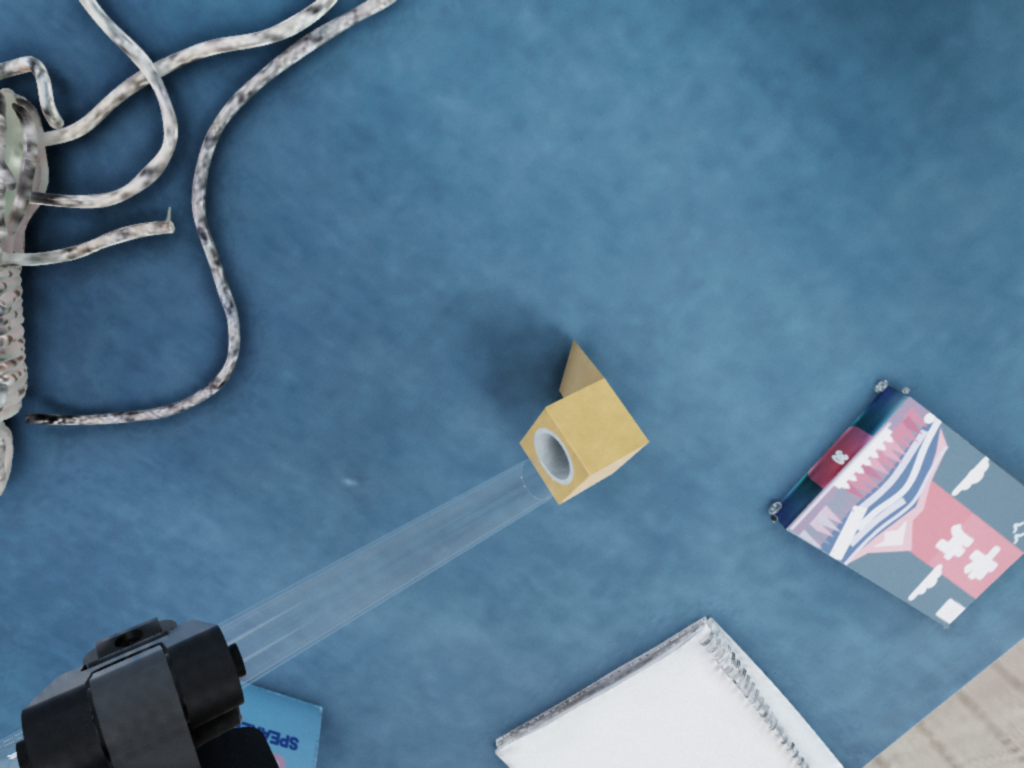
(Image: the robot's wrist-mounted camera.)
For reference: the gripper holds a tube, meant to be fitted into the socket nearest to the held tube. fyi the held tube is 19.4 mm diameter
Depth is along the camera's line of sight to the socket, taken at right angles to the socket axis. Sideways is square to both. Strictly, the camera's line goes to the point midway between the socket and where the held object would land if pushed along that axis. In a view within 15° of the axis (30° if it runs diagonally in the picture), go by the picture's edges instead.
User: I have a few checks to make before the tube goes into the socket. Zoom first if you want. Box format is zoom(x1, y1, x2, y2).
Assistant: zoom(380, 380, 600, 600)
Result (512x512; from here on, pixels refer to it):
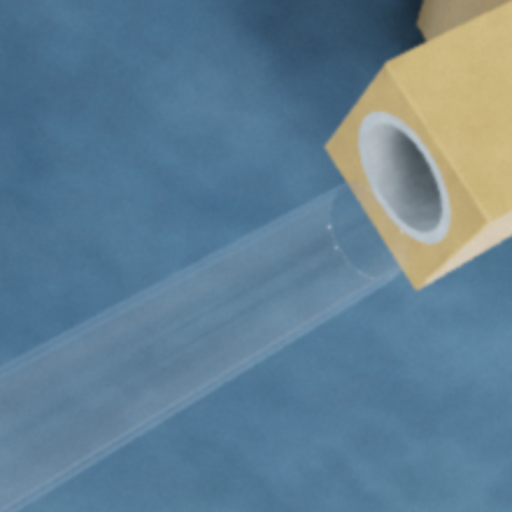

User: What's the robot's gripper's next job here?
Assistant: Swing the tube's tail end 14° to the far side, pivoting on its leading end. Shift the tube 5 mm toward the top of the picture and 13 mm to the near side. Then push it straight in.

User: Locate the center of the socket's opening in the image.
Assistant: [402, 177]

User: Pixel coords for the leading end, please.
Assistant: [367, 231]

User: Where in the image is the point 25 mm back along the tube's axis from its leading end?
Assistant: [269, 287]

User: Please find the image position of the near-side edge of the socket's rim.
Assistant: [428, 163]

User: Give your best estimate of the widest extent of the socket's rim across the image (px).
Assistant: 120 px

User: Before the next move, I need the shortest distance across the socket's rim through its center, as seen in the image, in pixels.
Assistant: 56 px

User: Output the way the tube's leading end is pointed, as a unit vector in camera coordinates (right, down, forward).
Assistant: [0.69, -0.28, 0.66]

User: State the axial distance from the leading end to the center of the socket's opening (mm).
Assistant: 5 mm

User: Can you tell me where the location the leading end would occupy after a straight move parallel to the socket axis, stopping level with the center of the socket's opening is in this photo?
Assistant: [387, 220]

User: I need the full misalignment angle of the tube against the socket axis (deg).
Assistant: 14°
